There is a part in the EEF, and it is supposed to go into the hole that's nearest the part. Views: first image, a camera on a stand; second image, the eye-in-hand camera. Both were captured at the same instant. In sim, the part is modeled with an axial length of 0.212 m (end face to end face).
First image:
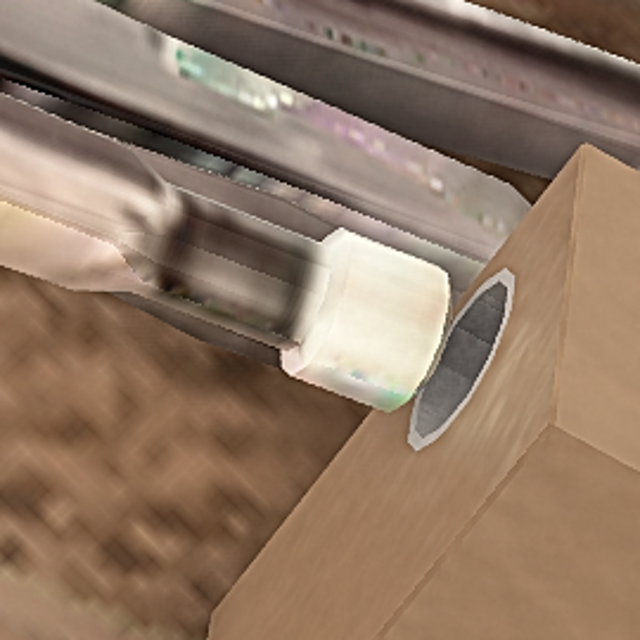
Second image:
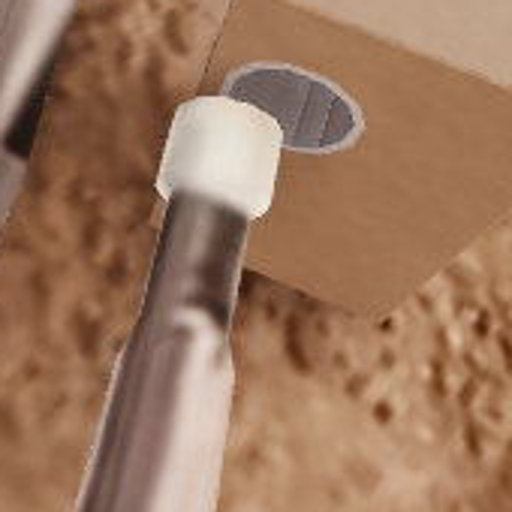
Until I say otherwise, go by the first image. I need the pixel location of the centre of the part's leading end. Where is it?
(425, 344)

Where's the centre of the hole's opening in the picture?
(461, 359)

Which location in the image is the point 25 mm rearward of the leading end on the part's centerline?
(253, 278)

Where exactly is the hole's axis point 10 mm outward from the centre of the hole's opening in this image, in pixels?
(394, 323)

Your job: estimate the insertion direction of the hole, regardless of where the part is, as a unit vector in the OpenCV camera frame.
[0.85, 0.46, 0.27]

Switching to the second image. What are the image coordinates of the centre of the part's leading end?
(228, 118)

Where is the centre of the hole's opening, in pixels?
(290, 109)

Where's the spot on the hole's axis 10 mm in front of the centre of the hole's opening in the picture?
(274, 154)

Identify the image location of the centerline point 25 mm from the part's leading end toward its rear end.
(201, 242)

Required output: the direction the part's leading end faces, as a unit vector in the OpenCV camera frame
[0.25, -0.82, 0.52]

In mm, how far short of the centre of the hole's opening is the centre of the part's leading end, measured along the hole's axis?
2 mm

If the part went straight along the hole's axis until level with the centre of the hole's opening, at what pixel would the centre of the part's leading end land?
(232, 109)

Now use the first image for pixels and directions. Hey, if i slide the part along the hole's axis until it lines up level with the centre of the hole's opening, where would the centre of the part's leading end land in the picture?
(439, 351)

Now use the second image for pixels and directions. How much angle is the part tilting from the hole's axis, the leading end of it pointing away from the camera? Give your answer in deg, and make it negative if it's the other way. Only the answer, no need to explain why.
-4

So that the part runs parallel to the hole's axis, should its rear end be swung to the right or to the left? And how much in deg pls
left, 8°

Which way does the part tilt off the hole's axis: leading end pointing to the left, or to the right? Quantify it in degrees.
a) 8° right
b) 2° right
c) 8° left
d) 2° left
c

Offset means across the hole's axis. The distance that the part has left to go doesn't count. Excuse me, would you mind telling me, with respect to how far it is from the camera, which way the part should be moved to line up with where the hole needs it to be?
Nearer the camera

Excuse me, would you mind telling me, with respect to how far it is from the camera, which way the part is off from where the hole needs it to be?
Too far from the camera
